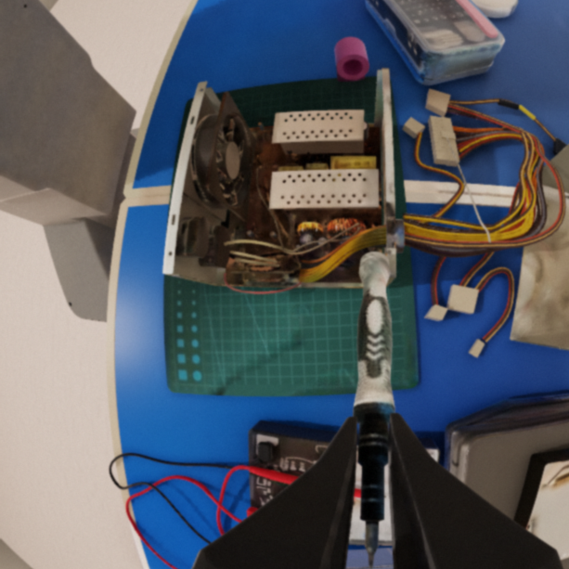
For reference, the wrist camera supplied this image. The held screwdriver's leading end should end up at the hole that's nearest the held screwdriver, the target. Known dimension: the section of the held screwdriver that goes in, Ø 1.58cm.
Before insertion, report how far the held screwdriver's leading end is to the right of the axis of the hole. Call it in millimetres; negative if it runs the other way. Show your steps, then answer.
Leading end at (374, 261), hole at (352, 67)
Gap along the axis ≈ 172.2 mm
Pushed straight in, it lands at (347, 66)
Its miss has a component of 4.9 px to the left
Scale that way ≈ 1.22 px/mm
Offset = 4.9 / 1.22 = 4.0 mm
Final answer: -4.0
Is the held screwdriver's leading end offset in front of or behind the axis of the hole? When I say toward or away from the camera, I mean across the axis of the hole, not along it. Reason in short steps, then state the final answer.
Leading end at (374, 261), hole at (352, 67)
Gap along the axis ≈ 172.2 mm
Pushed straight in, it lands at (347, 66)
Its miss has a component of 2.1 px toward the viewer
Scale that way ≈ 0.95 px/mm
Offset = 2.1 / 0.95 = 2.2 mm
Final answer: In front
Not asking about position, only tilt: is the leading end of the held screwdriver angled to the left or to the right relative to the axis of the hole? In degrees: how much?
Right, 5°
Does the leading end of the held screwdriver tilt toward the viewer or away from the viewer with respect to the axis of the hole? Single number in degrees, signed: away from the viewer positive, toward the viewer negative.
24
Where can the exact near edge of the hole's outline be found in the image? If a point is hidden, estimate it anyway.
(351, 59)
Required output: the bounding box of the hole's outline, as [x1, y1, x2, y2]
[342, 59, 363, 75]
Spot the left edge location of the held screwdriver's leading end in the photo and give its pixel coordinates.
(360, 262)
